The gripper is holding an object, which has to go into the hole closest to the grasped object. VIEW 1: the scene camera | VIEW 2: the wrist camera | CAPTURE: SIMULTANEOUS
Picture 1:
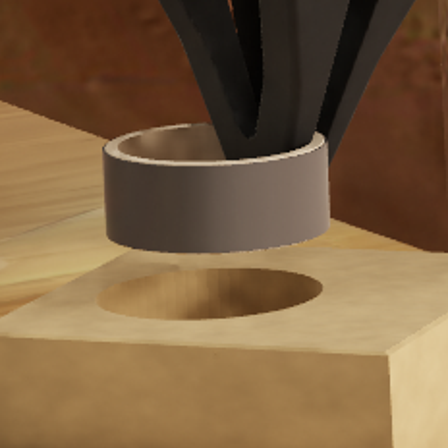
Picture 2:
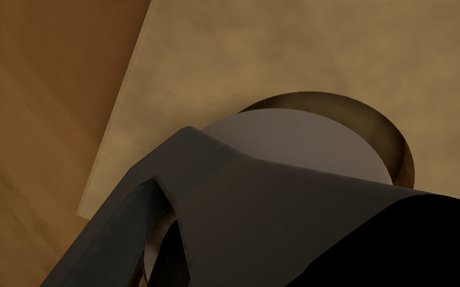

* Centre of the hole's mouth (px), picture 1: (209, 293)
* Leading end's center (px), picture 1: (218, 231)
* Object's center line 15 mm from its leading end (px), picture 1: (215, 157)
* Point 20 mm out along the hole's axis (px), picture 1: (203, 194)
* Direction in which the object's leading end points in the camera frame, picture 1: [0.04, 0.98, 0.21]
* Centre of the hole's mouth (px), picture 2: (305, 185)
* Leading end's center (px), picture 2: (275, 208)
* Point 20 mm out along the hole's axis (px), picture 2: (309, 252)
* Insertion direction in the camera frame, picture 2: [0.09, -0.54, 0.84]
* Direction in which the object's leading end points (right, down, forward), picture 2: [0.10, -0.52, 0.85]
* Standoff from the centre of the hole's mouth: 11.1 mm
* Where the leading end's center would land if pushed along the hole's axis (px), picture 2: (276, 175)
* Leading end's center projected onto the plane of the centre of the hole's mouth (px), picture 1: (221, 285)

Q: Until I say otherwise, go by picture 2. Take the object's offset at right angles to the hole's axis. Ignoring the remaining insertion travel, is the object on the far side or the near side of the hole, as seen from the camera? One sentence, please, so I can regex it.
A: It is on the near side.

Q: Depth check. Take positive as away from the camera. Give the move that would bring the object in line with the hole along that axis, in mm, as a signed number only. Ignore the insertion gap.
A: +2.8

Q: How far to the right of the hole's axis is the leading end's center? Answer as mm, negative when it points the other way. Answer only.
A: -6.1

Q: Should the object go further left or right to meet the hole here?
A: right

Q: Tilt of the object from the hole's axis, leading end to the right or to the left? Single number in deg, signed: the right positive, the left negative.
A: 0

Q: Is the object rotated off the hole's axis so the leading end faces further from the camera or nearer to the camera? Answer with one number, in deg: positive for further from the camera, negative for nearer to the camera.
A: 1
